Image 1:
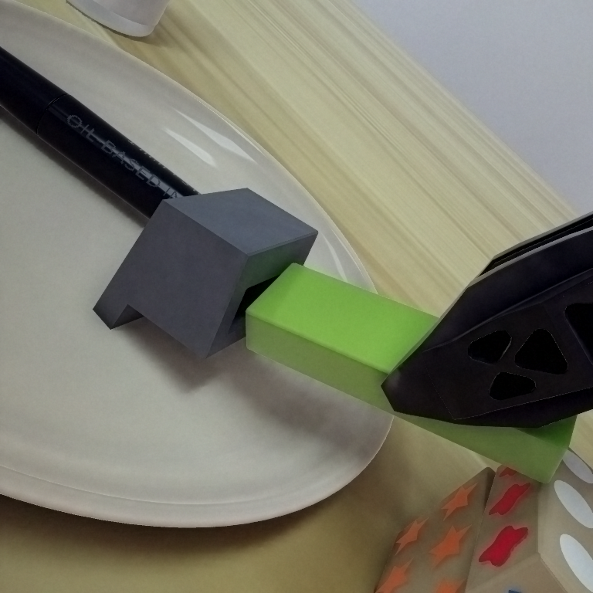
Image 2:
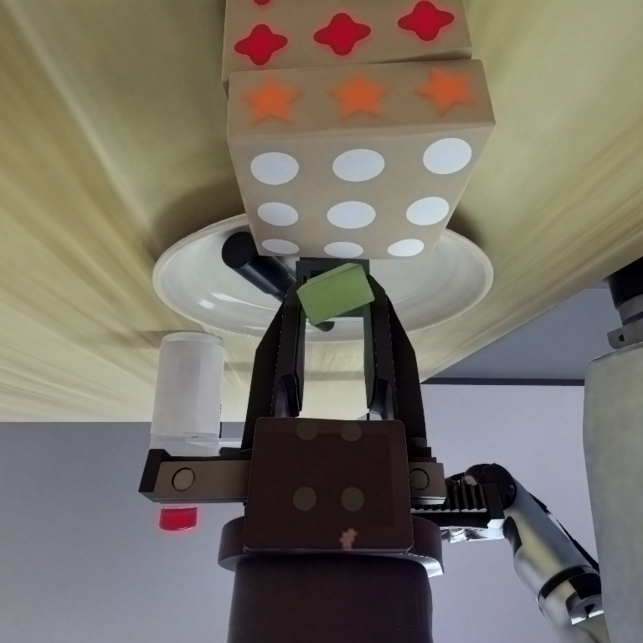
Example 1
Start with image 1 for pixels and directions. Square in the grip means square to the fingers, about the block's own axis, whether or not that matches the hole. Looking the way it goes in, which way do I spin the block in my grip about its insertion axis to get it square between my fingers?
Clockwise

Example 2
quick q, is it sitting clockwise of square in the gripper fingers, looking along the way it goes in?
no

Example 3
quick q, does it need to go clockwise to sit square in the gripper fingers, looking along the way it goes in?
yes

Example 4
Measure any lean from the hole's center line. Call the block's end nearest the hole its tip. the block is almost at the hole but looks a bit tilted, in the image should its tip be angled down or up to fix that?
its tip should be angled up.

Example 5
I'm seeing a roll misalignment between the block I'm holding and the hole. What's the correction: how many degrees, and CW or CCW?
22° CW

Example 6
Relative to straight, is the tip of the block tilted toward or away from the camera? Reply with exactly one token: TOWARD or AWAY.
AWAY
